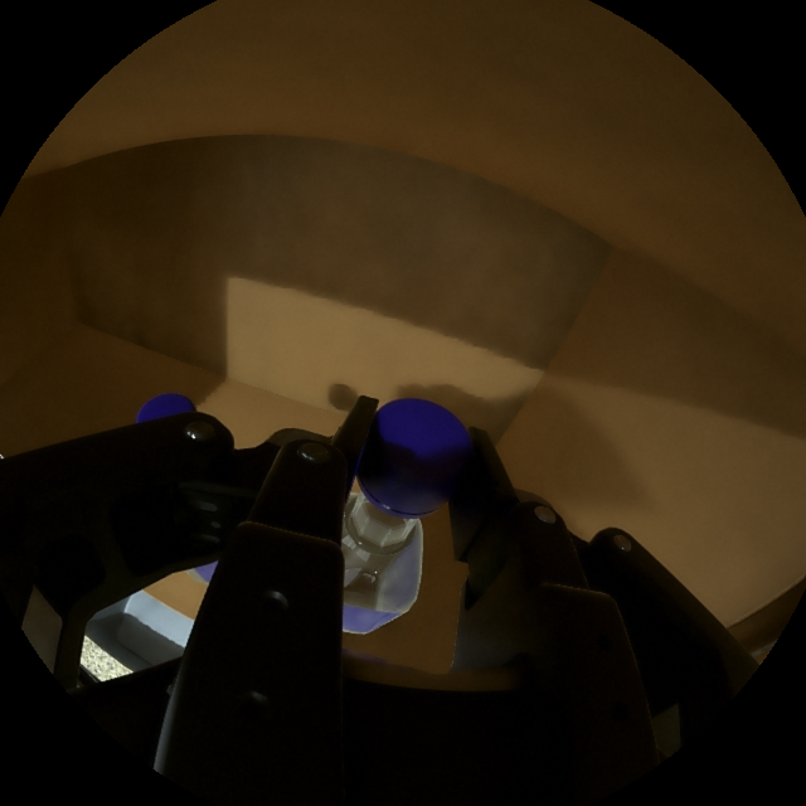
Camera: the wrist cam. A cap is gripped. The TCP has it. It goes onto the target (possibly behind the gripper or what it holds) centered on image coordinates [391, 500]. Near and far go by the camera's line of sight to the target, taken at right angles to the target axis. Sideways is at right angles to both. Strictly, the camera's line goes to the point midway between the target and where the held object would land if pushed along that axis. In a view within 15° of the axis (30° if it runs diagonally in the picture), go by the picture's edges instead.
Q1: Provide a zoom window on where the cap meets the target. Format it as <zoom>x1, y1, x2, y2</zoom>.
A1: <zoom>280, 390, 470, 580</zoom>
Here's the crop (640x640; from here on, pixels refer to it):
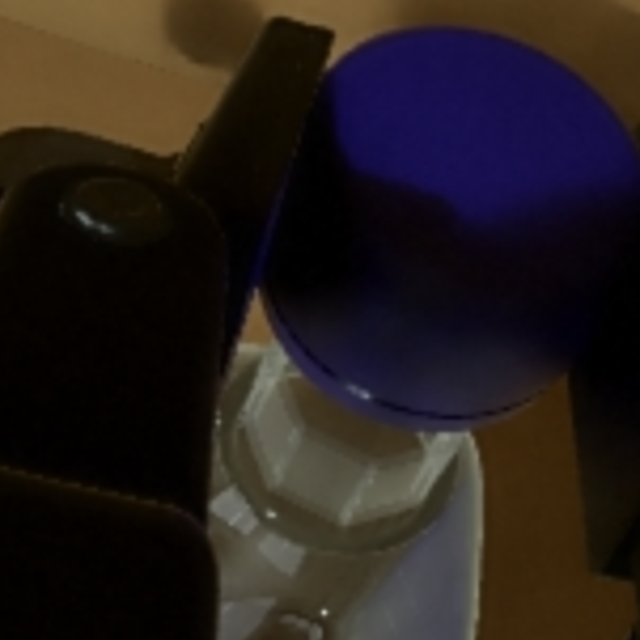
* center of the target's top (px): [377, 369]
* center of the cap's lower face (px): [422, 277]
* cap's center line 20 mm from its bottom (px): [491, 148]
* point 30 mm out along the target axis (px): [460, 203]
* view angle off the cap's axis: 34.0 degrees
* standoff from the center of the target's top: 24.8 mm
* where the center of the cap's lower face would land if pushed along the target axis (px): [357, 406]

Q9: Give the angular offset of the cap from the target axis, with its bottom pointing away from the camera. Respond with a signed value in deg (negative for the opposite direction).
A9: 6.2

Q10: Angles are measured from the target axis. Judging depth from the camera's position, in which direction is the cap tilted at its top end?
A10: Toward the camera's position

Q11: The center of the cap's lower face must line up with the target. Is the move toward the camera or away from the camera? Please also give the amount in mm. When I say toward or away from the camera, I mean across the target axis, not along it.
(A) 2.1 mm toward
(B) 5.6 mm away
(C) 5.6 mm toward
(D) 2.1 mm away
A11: B
